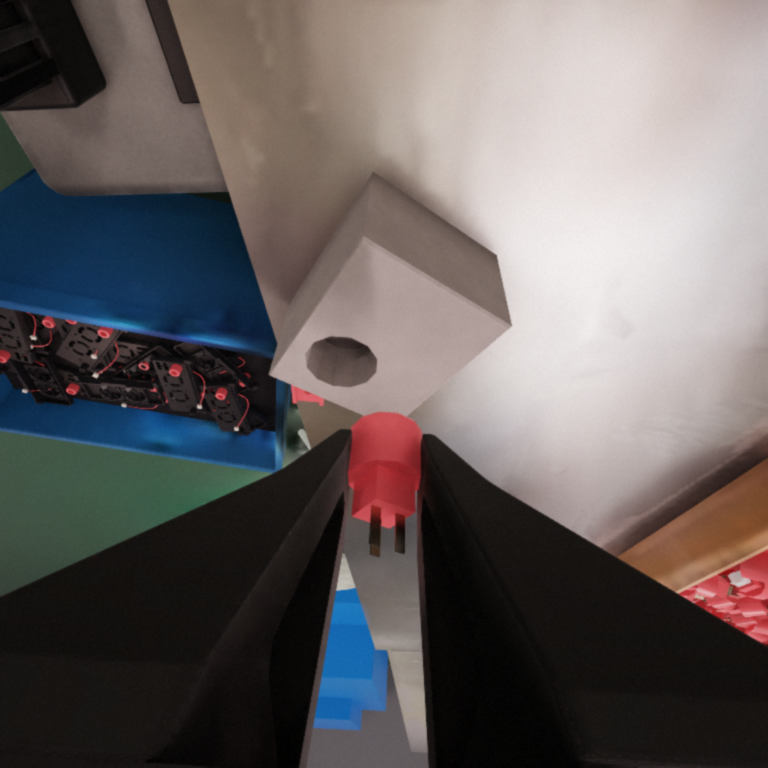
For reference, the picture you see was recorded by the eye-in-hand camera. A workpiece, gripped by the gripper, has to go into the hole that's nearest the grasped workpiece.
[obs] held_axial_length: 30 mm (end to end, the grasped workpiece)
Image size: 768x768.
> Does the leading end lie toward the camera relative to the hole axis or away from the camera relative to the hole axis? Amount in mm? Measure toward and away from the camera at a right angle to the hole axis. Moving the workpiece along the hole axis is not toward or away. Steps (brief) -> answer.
Leading end at (386, 431), hole at (341, 363)
Gap along the axis ≈ 30.0 mm
Pushed straight in, it lands at (390, 346)
Its miss has a component of 21.8 px toward the camera
Scale that way ≈ 2.41 px/mm
Offset = 21.8 / 2.41 = 9.0 mm
So: 9.0 mm toward

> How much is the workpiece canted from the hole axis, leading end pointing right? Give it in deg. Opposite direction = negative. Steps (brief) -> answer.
Leading end at (386, 431)
20 mm back along its center line: (383, 507)
If it were straight, that would be at (382, 508)
The difference has a component of 1.0 px right
At about 4.67 px/mm, that's 1.0 / 4.67 = 0.2 mm
Its rear end leans asin(0.2 / 20) = 1° that way, so its leading end points left
So: -1

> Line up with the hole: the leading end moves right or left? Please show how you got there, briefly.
Leading end at (386, 431), hole at (341, 363)
Gap along the axis ≈ 30.0 mm
Pushed straight in, it lands at (390, 346)
Its miss has a component of 47.3 px right
Scale that way ≈ 3.4 px/mm
Offset = 47.3 / 3.4 = 13.9 mm
So: left

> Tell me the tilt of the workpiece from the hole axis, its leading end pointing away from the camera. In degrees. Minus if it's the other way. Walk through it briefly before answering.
If it were straight, the workpiece would be seen about 54° from end-on
It's seen about 54° from end-on
Its rear end leans 54 - 54 = 0°
So: 0

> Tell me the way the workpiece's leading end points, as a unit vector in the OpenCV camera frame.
[0.03, -0.74, 0.67]

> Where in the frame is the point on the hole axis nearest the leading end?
(328, 446)
